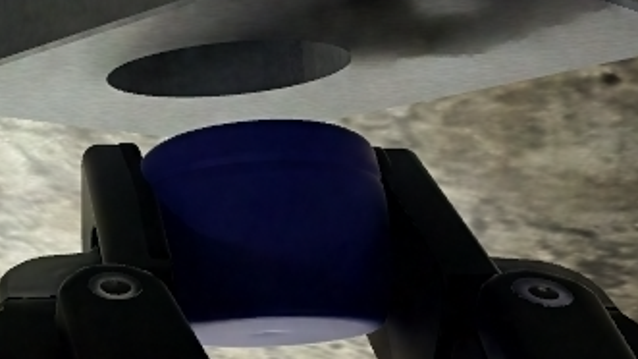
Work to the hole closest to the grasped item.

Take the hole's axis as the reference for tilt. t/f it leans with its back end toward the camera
true
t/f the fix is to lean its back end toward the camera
false
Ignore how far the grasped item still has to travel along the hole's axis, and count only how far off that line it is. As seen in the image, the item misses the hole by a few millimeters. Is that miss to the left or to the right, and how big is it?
To the right, 2.4 mm
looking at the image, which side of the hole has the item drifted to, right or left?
right
